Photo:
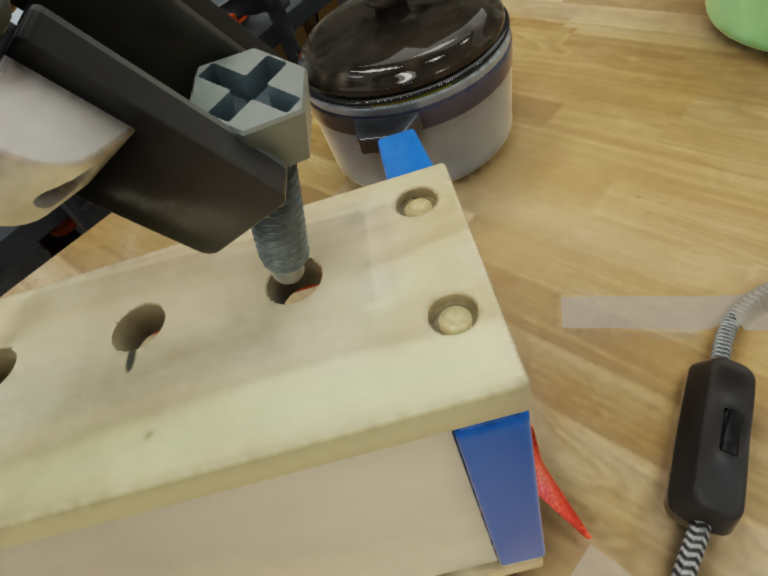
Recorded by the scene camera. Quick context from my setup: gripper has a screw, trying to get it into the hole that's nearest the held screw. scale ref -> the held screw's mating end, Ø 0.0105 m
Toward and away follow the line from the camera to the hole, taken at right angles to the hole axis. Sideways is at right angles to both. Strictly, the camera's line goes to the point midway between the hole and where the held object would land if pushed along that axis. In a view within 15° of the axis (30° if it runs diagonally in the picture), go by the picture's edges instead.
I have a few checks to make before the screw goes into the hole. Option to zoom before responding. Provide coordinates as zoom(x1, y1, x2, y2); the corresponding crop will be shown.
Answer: zoom(170, 170, 330, 330)
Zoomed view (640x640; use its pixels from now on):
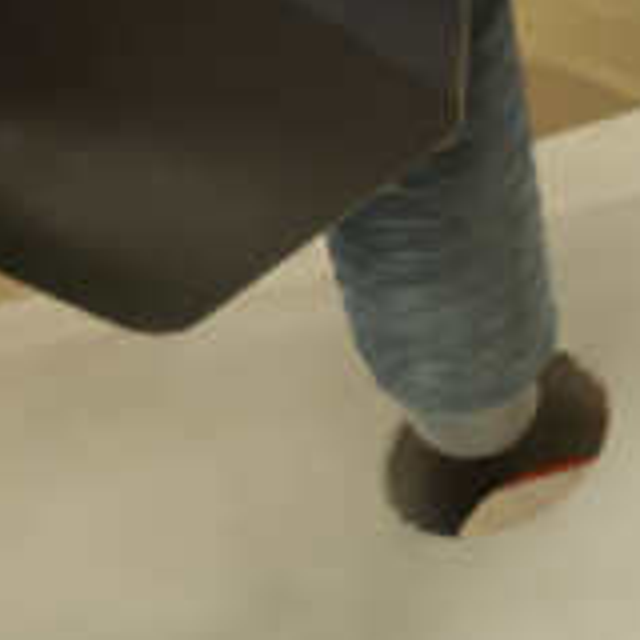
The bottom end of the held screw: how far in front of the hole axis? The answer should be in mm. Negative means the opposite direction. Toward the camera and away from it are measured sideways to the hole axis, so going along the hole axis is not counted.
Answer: 1
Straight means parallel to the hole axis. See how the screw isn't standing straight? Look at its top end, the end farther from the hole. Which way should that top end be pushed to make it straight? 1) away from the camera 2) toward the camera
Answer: 1
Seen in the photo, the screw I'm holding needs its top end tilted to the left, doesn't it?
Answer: Yes
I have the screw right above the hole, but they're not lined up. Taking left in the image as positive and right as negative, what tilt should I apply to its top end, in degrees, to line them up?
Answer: 10°
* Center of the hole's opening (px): [494, 440]
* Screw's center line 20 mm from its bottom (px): [427, 190]
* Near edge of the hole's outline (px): [536, 512]
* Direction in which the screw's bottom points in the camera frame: [-0.03, 0.52, 0.86]
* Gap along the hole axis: 4 mm
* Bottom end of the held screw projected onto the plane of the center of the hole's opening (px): [496, 446]
